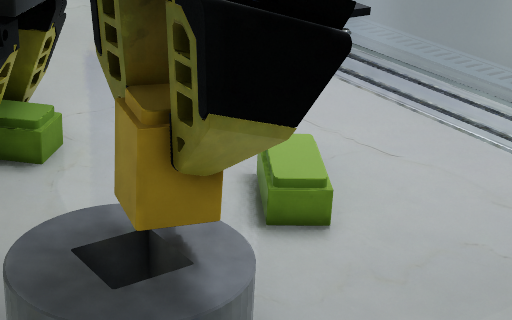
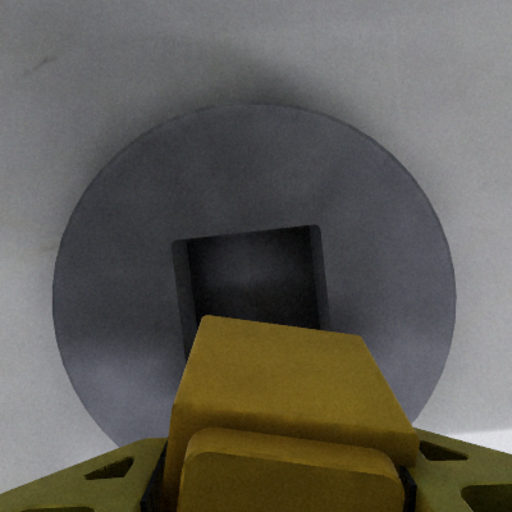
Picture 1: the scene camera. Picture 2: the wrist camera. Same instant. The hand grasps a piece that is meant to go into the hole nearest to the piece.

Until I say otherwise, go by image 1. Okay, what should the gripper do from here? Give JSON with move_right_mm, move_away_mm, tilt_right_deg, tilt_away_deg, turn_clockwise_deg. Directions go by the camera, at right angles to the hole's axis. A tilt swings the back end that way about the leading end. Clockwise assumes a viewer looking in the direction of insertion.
{"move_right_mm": -12.6, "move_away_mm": -9.4, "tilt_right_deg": -1, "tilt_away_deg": 0, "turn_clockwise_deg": -14}
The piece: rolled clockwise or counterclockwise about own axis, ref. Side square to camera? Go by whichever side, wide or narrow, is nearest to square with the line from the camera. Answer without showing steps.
counterclockwise
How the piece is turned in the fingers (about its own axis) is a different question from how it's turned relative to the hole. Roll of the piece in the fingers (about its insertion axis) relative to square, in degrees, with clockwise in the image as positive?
10°
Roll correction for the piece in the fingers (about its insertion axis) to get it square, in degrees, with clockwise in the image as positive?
-10°
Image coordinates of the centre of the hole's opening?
[131, 256]
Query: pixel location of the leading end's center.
[166, 206]
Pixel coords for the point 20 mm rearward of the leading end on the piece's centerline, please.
[168, 157]
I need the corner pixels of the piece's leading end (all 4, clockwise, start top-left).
[113, 193], [193, 184], [221, 221], [136, 231]
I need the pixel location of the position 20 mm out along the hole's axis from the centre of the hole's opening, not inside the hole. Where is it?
[131, 207]
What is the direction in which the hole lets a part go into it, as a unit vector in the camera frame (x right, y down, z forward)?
[-0.05, 0.92, 0.39]
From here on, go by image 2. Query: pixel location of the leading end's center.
[271, 401]
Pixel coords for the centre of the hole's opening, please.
[253, 305]
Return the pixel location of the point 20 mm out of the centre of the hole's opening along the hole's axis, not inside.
[253, 332]
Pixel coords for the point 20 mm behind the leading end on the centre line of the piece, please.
[275, 457]
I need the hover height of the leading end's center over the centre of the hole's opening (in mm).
15.4 mm
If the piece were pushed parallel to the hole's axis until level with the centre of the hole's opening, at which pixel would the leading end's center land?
[269, 372]
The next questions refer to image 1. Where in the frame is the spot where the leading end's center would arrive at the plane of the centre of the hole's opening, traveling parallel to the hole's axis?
[166, 243]
